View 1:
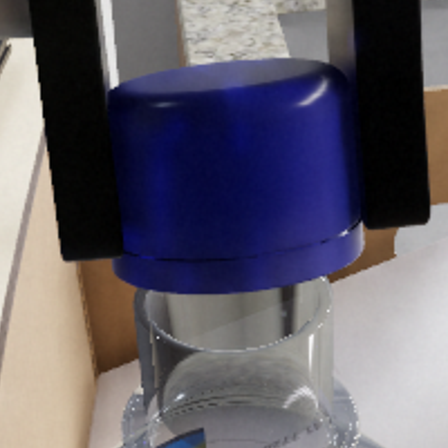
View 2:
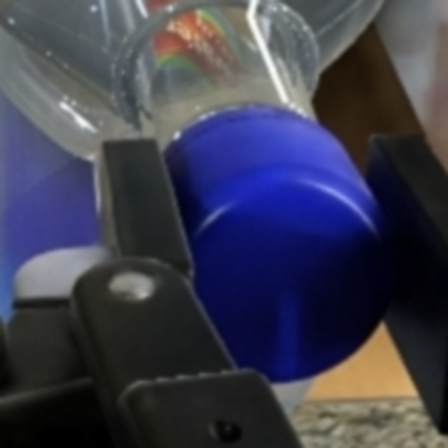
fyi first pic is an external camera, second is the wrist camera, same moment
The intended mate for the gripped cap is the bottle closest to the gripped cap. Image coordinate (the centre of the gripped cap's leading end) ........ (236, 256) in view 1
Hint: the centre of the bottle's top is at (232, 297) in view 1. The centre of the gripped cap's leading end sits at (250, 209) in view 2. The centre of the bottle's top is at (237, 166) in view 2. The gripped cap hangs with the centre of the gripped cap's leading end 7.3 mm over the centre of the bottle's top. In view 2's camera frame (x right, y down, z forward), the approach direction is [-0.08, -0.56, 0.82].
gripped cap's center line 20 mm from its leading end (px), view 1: (221, 94)
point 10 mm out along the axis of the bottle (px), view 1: (228, 231)
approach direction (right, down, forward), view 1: [0.11, 0.81, 0.57]
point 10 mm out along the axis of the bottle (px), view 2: (250, 214)
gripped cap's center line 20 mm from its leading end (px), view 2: (278, 278)
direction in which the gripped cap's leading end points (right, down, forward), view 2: [-0.06, -0.29, 0.96]
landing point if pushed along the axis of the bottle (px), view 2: (241, 174)
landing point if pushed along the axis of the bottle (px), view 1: (238, 304)

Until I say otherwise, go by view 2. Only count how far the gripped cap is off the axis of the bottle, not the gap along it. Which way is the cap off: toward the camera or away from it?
Away from the camera, 1.7 mm.

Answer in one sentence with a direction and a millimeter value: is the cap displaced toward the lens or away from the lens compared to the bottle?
It is displaced 1.7 mm away from the lens.

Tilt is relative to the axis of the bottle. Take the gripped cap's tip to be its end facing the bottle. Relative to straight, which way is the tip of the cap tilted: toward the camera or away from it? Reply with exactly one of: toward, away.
away

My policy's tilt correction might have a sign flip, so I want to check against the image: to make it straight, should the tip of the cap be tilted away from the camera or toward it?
The tip should be tilted toward the camera.

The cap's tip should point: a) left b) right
b

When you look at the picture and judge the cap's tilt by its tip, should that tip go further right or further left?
The tip should go further right.

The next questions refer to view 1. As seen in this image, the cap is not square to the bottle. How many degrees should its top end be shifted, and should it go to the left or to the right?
2 degrees, to the right

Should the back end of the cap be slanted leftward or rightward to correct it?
It should be slanted rightward.
